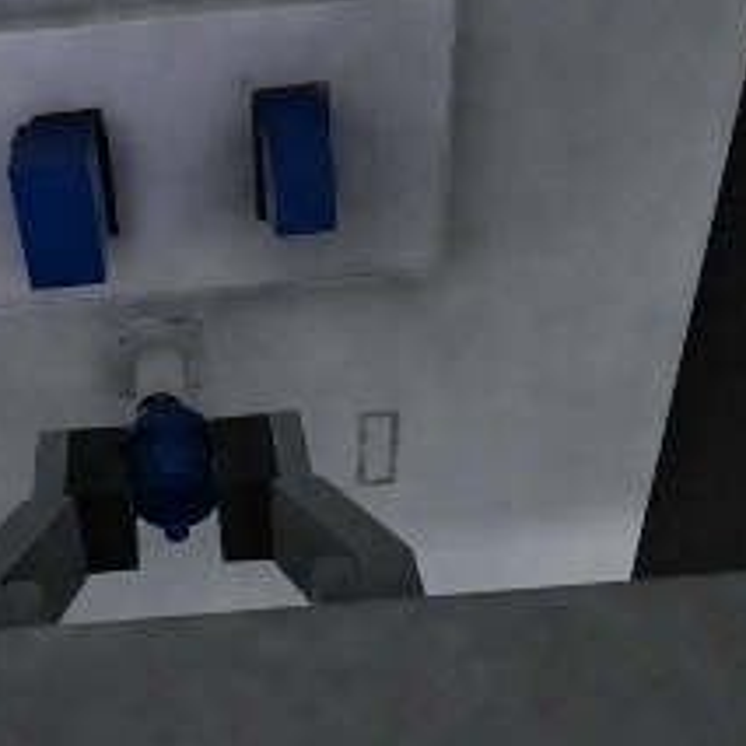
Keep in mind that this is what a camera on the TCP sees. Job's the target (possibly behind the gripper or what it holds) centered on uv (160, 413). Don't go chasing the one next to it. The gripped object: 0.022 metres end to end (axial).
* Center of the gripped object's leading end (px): (171, 436)
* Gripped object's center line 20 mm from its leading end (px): (176, 525)
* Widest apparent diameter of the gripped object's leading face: 87 px
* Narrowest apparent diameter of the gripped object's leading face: 64 px
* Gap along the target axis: 11 mm
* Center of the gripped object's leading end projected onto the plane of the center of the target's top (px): (169, 393)
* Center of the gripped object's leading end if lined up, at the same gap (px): (162, 456)
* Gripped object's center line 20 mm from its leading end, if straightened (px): (174, 523)

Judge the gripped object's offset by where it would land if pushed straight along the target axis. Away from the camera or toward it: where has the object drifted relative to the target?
Toward it

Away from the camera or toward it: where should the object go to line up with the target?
Away from it

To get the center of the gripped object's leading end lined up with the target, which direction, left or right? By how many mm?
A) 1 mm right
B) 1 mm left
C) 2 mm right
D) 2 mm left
D

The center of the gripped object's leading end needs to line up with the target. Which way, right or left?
Left
